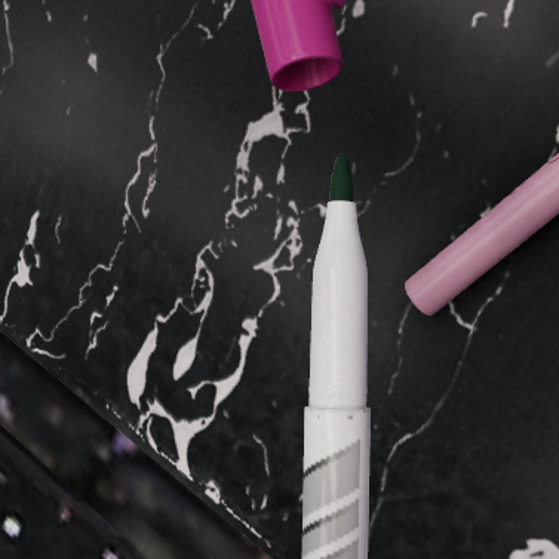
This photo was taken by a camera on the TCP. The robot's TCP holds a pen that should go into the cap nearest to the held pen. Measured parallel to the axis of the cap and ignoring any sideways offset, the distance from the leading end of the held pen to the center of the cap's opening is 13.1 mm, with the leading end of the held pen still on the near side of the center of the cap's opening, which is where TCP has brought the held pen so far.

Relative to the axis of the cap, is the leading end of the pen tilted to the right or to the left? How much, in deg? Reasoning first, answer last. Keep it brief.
Leading end at [342, 153]
50 mm back along its center line: [335, 499]
If it were straight, that would be at [420, 494]
The difference has a component of 85.1 px to the left
At about 6.77 px/mm, that's 85.1 / 6.77 = 12.6 mm
Its back end leans asin(12.6 / 50) = 15° that way, so its leading end points to the right
Final answer: right, 15°
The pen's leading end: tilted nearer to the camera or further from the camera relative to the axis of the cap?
nearer
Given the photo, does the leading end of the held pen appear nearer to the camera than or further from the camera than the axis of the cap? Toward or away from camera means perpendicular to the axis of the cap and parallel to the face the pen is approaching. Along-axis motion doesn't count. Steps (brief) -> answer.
Leading end at [342, 153], cap at [307, 74]
Gap along the axis ≈ 13.1 mm
Pushed straight in, it lands at [322, 63]
Its miss has a component of 7.3 px nearer to the camera
Scale that way ≈ 3.09 px/mm
Offset = 7.3 / 3.09 = 2.4 mm
Final answer: nearer
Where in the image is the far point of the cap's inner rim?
[310, 87]
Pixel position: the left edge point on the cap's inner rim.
[276, 82]
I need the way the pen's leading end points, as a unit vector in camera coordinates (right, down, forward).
[0.02, -0.99, -0.16]
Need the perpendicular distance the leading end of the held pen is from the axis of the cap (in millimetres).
3.4 mm
